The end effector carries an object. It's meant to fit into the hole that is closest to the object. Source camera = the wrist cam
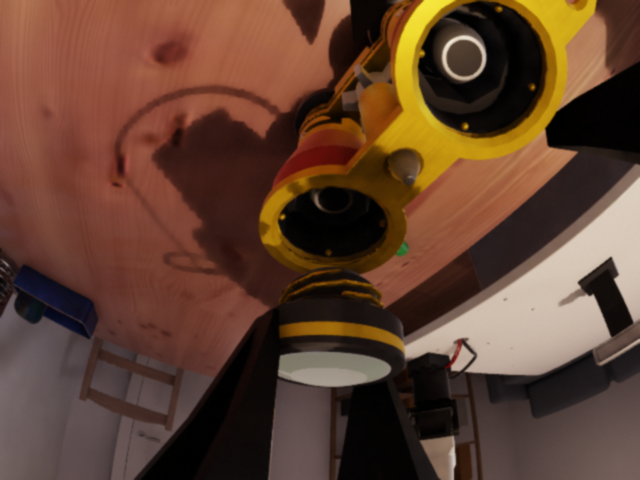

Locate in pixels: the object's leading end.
[331, 286]

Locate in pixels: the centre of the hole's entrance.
[332, 235]

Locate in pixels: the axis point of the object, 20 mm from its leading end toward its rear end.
[330, 332]

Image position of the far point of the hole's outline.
[332, 271]

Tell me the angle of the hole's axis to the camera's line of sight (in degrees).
47

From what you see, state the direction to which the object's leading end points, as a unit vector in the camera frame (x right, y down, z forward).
[0.05, -0.74, 0.67]

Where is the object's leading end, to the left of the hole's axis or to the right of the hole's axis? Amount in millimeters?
0.2 mm left

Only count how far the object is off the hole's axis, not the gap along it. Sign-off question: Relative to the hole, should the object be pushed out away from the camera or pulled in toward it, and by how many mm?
In toward the camera, 21.1 mm

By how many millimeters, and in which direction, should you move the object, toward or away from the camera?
21.1 mm toward the camera

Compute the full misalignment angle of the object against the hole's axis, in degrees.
1
